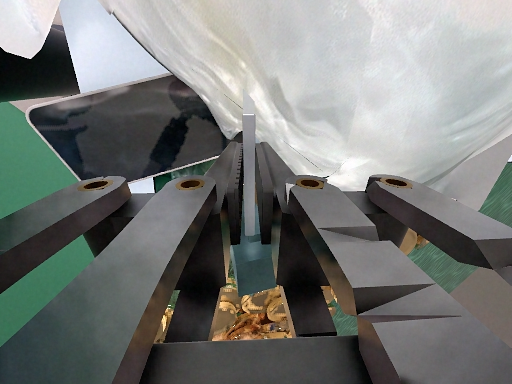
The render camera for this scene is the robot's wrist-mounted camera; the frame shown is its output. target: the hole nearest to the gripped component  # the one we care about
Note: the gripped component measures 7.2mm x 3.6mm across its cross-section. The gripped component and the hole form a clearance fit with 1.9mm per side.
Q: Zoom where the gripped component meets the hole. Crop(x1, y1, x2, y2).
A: crop(200, 170, 300, 270)
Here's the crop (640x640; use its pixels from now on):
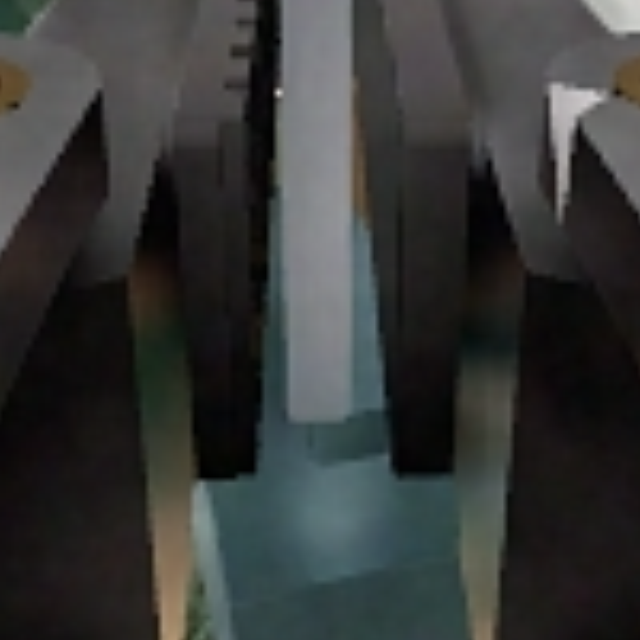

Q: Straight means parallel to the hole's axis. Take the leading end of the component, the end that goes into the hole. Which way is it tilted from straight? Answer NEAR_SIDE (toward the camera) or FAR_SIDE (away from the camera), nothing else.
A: NEAR_SIDE

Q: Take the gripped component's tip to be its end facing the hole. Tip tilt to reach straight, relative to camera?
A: 4.2° away from the camera.

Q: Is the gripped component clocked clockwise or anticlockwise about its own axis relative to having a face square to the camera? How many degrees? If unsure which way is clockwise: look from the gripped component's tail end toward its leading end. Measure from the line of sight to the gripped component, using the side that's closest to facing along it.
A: Hard to tell from this view: probably between 17.0° clockwise and 16.0° anticlockwise. I'd look again from closer, or from another side.

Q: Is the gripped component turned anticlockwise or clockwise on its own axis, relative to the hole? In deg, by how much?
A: Can't tell exactly from this view: somewhere between 24.0° clockwise and 9.0° anticlockwise. A closer look or another angle would help.

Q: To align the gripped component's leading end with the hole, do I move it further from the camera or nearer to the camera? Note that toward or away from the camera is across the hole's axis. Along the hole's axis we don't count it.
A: nearer

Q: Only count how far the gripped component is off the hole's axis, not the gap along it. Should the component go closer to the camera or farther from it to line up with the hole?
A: Closer

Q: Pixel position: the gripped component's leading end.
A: (318, 413)

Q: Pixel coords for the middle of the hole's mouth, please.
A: (353, 436)

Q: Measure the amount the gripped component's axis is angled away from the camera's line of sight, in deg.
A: 49.8

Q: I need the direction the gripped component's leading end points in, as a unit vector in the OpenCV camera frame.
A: [-0.01, 0.89, 0.45]

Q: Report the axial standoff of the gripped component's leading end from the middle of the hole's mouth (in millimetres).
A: 1.8

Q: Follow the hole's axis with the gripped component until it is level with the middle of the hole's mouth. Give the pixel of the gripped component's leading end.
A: (318, 424)

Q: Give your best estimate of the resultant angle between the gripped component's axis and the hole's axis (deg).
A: 4.2
